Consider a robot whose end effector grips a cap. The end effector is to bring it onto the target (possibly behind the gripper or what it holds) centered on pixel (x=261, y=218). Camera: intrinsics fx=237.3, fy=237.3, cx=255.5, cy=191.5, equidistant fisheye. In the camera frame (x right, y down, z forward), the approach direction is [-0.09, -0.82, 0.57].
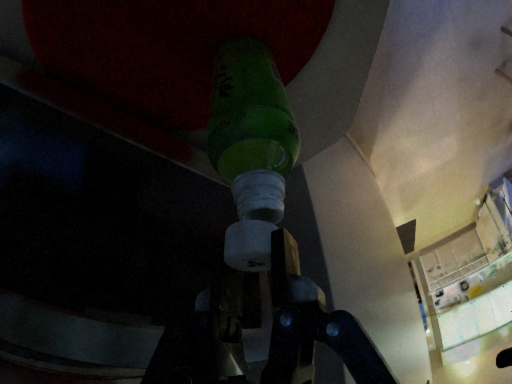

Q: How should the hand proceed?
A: Tilt the cap's back end 5 degrees right and 4 degrees away from the camera, pivoting on its leading end. Shift the cap 5.4 mm right and 2.1 mm towards the camera. Then guide it straight on.
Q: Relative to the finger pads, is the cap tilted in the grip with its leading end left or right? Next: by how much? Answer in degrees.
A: 0 degrees
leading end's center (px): (253, 233)
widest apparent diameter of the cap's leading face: 55 px
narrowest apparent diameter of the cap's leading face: 26 px
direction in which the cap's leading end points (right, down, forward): [0.01, -0.78, 0.62]
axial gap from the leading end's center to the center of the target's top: 7.5 mm
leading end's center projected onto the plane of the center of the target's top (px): (252, 220)
